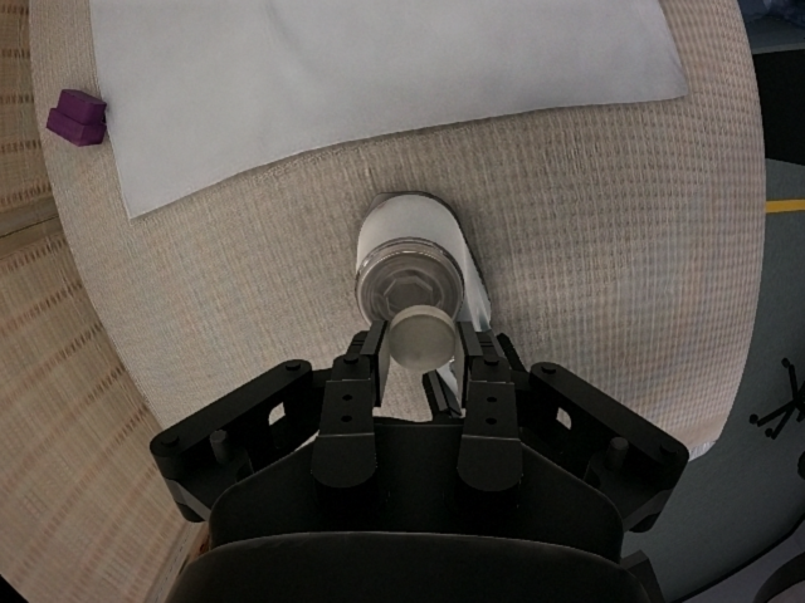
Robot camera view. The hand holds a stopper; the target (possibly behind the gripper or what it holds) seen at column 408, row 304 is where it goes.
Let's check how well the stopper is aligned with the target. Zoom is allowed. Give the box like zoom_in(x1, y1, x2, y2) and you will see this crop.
zoom_in(360, 250, 500, 390)
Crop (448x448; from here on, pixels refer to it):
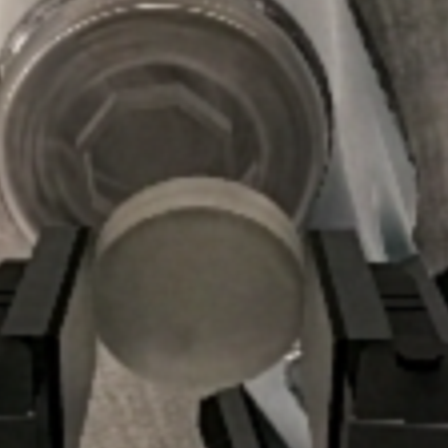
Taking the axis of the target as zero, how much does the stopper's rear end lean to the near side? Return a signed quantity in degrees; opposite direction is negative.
-3
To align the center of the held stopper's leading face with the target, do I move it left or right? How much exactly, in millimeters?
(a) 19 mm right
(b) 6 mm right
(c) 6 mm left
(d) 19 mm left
c
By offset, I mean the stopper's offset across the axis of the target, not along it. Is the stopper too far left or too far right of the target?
right
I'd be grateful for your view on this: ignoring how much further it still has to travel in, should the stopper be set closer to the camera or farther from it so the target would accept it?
closer
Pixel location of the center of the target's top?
(156, 173)
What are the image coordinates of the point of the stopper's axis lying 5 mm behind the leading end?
(198, 291)
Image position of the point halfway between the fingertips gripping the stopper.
(197, 312)
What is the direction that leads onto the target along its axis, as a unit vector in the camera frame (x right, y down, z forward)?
[0.04, -0.40, 0.92]
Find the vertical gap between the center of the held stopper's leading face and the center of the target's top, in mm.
12
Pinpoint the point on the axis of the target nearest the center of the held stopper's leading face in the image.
(154, 208)
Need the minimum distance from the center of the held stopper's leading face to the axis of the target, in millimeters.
12
